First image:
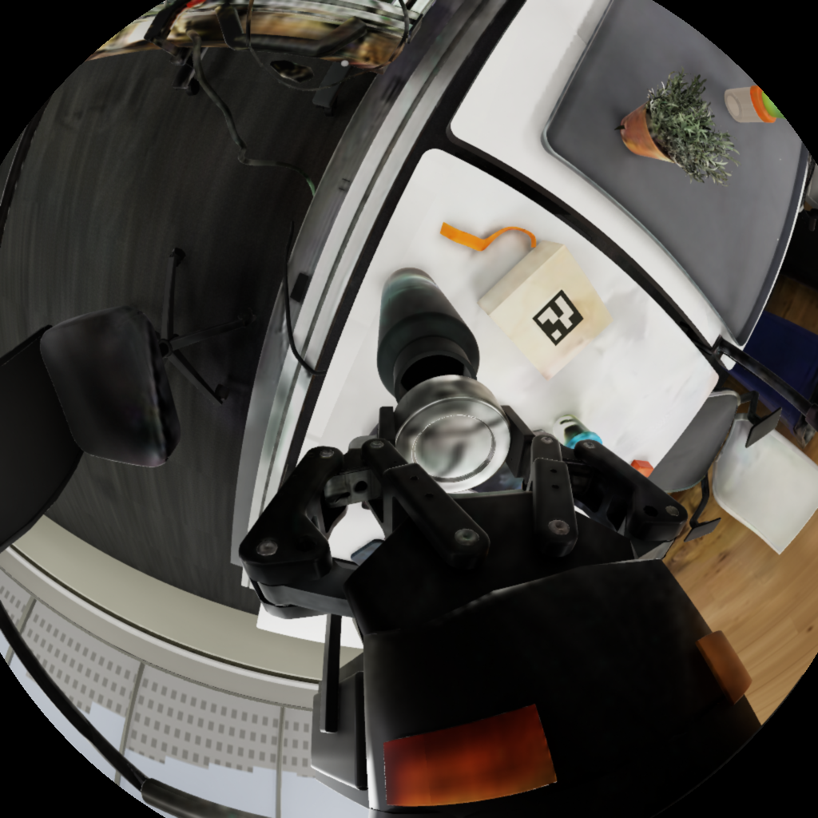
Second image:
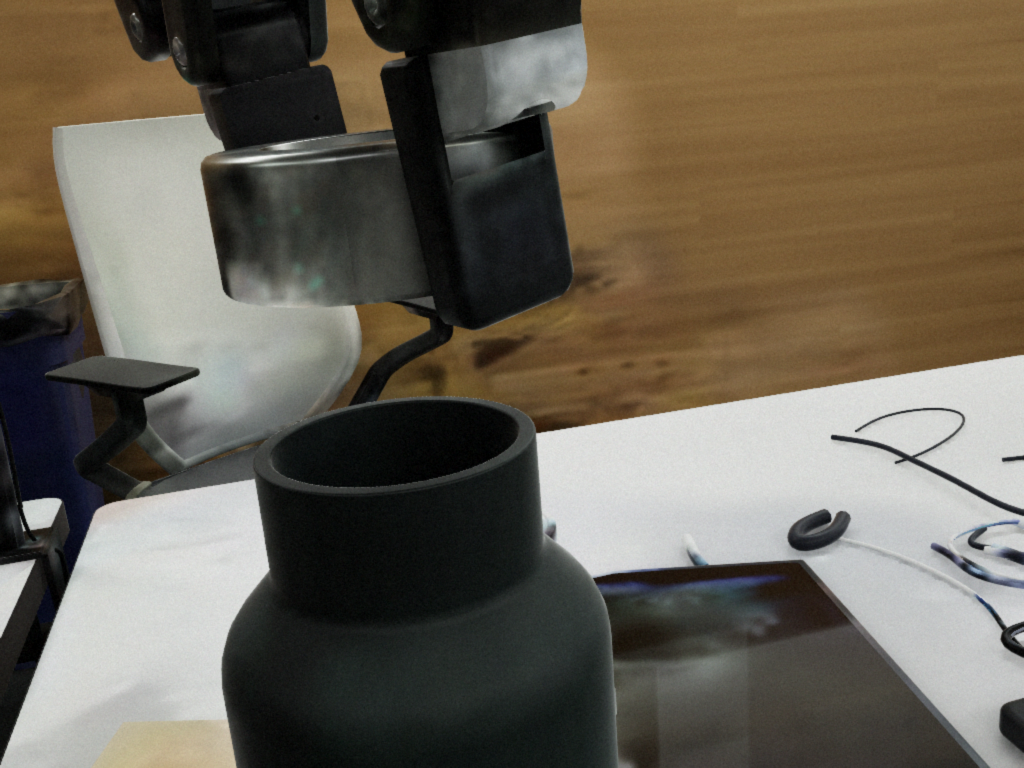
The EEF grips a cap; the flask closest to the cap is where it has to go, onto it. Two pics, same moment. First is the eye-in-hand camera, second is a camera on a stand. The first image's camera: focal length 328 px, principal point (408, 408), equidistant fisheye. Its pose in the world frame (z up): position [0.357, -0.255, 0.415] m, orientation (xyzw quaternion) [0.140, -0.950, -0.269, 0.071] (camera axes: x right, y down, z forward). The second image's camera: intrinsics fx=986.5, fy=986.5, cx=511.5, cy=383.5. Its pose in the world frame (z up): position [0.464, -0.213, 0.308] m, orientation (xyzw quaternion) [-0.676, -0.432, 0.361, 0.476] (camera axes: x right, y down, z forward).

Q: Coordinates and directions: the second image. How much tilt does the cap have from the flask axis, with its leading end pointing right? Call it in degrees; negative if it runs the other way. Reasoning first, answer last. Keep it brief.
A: Leading end at (395, 268)
20 mm back along its center line: (379, 147)
If it were straight, that would be at (382, 147)
The difference has a component of 3.3 px left
At about 6.16 px/mm, that's 3.3 / 6.16 = 0.5 mm
Its back end leans asin(0.5 / 20) = 1° that way, so its leading end points right
=> +1
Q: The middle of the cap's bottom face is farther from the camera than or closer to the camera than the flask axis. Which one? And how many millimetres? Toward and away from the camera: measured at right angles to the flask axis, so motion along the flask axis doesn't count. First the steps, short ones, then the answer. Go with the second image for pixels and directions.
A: The second image: leading end at (395, 268), flask at (395, 438)
The first image: leading end at (446, 425), flask at (436, 389)
Let g be the gap along the axis, d the offset away from the second image's camera, and s the offset to the right in the second image
s ≈ 3.3 mm
In the second image it looks 28.5 mm out along the axis: 0.94 g + 0.33 d = 28.5
In the first image it looks 0.3 mm across the axis (right is positive): 0.68 d - 0.73 s = 0.3
Solving: g = 28.9 mm, d = 4.0 mm
=> farther, 4.0 mm
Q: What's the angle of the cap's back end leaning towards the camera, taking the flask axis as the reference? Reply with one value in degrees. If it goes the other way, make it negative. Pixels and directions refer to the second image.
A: 0
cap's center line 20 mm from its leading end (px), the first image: (453, 448)
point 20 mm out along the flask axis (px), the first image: (441, 407)
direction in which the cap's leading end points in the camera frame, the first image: [-0.07, -0.51, 0.86]
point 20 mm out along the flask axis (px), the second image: (382, 325)
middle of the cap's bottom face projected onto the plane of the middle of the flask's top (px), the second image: (413, 428)
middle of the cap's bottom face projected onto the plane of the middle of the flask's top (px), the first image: (439, 396)
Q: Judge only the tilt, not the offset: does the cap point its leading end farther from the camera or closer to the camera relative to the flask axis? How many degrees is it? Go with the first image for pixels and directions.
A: farther, 1°
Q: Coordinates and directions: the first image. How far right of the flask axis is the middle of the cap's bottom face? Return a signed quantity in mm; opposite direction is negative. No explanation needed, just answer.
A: +0.3
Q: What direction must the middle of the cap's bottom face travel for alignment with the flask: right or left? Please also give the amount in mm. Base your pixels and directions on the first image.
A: left, 0.3 mm
